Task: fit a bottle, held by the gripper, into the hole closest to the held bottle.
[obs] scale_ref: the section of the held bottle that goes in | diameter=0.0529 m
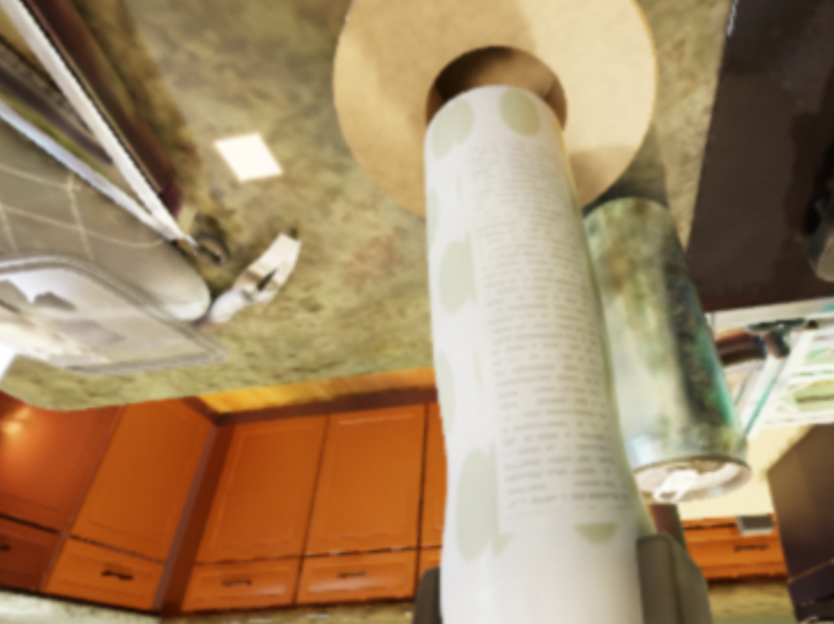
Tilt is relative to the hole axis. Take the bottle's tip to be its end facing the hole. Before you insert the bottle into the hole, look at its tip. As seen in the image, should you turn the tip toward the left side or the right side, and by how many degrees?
The right side, 3 degrees
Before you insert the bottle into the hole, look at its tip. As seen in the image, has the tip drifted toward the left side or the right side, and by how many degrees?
The left side, 3 degrees
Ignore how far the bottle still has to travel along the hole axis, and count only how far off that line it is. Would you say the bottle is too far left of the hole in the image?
Yes
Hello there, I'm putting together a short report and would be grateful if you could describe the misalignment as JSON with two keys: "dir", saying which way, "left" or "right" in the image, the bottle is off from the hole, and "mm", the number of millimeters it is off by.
{"dir": "left", "mm": 2}
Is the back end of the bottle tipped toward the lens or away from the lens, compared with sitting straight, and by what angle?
Away from the lens, 5°
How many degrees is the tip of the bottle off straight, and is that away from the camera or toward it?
5°, toward the camera
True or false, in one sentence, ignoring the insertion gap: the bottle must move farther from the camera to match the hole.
False, it must not move farther from the camera.
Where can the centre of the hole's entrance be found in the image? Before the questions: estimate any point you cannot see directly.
(496, 118)
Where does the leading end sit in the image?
(493, 144)
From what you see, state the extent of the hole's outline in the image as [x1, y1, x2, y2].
[425, 46, 567, 176]
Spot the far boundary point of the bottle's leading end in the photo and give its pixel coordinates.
(495, 193)
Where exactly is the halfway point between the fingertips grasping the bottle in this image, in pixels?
(550, 553)
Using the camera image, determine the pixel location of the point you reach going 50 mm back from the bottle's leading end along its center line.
(506, 244)
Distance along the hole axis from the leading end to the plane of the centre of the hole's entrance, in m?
0.005 m
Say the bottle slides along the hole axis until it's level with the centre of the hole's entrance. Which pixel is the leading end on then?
(493, 136)
